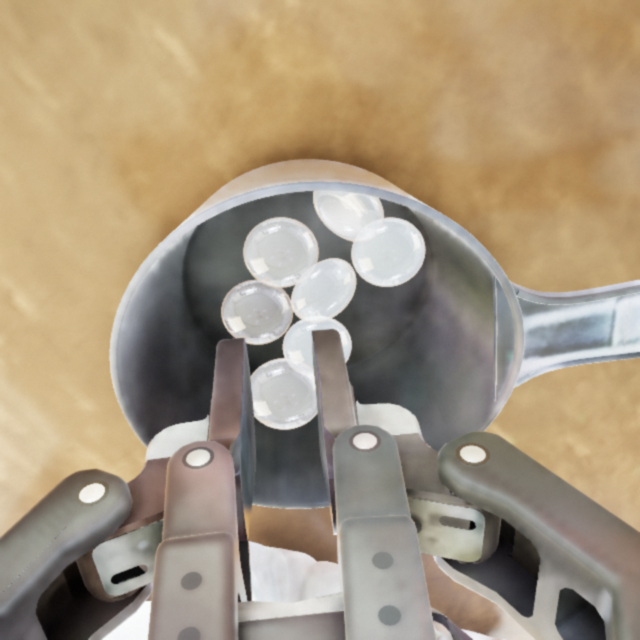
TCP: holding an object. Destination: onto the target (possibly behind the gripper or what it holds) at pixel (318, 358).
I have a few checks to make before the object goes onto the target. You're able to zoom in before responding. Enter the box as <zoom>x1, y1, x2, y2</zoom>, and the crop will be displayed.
<zoom>220, 270, 400, 450</zoom>
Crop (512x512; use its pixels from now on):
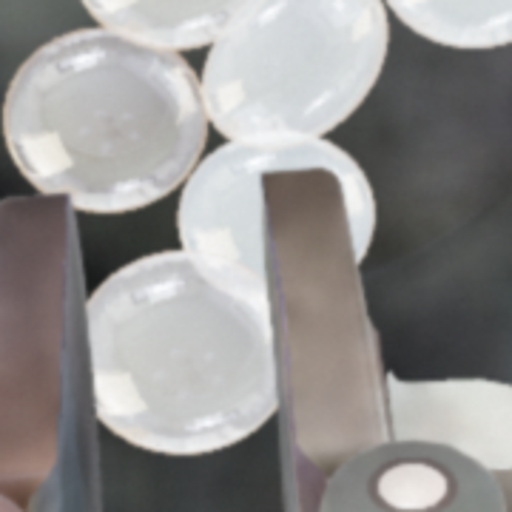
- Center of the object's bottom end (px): (183, 333)
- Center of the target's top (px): (280, 251)
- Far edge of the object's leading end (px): (192, 419)
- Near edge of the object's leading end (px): (174, 242)
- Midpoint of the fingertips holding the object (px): (177, 280)
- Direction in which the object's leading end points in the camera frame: [-0.07, -0.43, 0.90]
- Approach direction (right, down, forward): [-0.07, -0.53, 0.84]
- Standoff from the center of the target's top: 16.3 mm
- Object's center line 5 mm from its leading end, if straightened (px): (185, 368)
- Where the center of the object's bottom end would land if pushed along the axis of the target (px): (178, 227)
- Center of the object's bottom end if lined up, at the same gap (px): (293, 357)

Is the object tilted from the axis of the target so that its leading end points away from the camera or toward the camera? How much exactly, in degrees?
Away, 7°

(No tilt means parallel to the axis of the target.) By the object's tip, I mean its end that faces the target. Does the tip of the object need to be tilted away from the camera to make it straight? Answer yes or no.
no

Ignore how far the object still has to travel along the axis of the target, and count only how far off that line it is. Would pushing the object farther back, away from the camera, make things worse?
No

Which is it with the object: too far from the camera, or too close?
Too close to the camera, 3.9 mm.

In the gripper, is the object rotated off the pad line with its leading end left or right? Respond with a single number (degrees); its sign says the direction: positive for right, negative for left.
0
